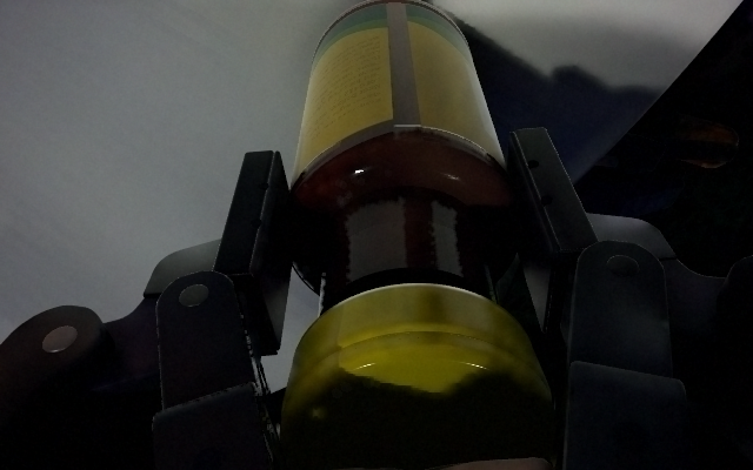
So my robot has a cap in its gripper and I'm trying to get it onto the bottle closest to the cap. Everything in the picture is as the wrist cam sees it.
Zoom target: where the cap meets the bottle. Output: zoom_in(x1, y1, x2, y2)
zoom_in(190, 140, 520, 470)
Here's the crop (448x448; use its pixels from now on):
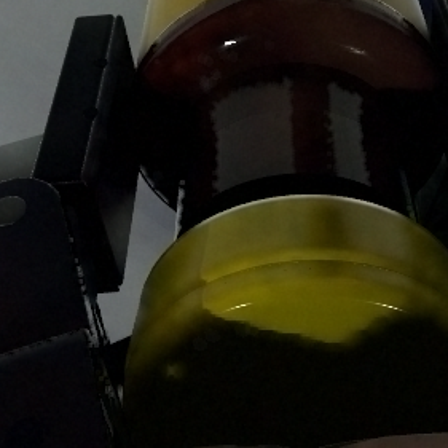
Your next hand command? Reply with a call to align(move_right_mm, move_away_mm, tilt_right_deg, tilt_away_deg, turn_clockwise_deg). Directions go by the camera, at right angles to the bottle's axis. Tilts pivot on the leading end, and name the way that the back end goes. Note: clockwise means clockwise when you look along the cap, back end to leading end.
align(-0.3, 0.7, 0, 7, 0)
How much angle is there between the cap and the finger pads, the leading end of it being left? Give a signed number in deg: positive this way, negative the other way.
0
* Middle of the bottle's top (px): x=296, y=261
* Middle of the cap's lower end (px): x=303, y=323
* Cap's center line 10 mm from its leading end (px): x=308, y=392
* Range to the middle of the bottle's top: 10.2 cm
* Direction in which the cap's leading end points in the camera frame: [0.00, -0.55, 0.83]
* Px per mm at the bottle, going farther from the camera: 4.9
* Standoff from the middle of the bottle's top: 10 mm
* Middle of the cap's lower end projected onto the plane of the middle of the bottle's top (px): x=298, y=257
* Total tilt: 7°
